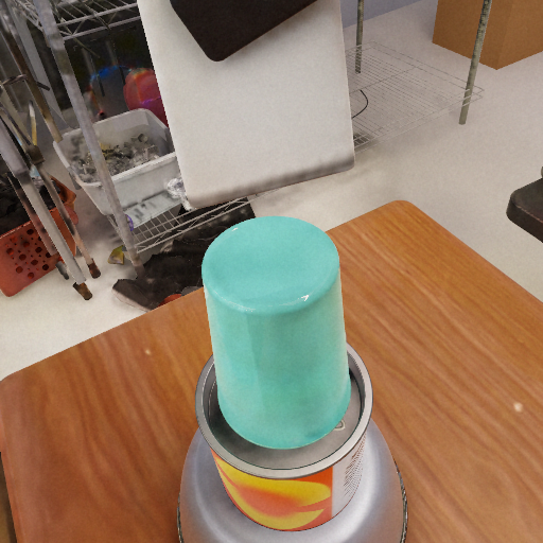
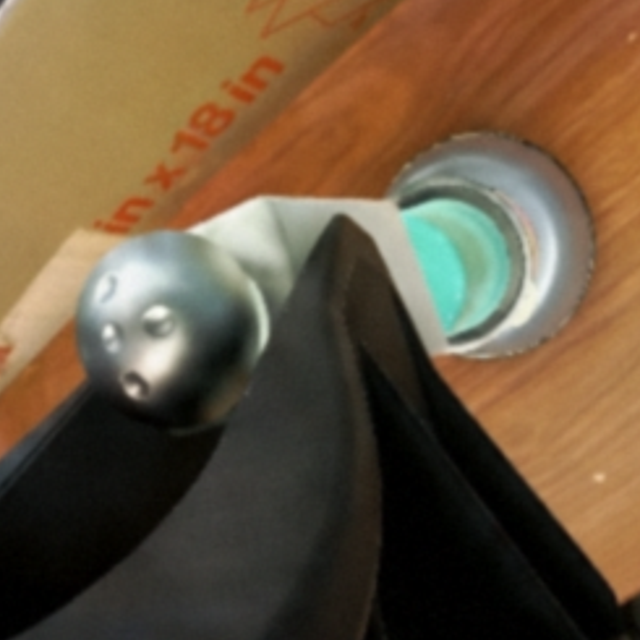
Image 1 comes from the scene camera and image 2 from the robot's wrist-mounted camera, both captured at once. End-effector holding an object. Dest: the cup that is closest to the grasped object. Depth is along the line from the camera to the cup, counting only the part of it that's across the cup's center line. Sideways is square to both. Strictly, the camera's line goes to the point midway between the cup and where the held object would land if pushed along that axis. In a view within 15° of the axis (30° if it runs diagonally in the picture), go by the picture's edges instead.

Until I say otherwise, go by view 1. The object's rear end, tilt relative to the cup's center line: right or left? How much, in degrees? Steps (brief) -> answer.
Leading end at [257, 146]
20 mm back along its center line: [241, 59]
If it were straight, that would be at [248, 58]
The difference has a component of 6.1 px left
At about 5.06 px/mm, that's 6.1 / 5.06 = 1.2 mm
Its rear end leans asin(1.2 / 20) = 3° that way, so its leading end points right
Answer: Left, 3°
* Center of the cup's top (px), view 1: [269, 257]
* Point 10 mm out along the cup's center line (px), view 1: [266, 230]
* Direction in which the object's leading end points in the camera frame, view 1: [0.14, 0.68, 0.72]
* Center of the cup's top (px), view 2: [395, 284]
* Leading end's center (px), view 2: [352, 300]
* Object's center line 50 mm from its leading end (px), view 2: [241, 319]
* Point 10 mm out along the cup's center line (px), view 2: [384, 288]
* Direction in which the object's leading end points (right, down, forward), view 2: [0.39, 0.06, 0.92]
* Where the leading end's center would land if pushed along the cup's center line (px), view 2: [394, 285]
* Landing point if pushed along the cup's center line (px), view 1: [270, 257]

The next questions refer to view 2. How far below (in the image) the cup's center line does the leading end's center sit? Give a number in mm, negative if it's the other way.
0.2
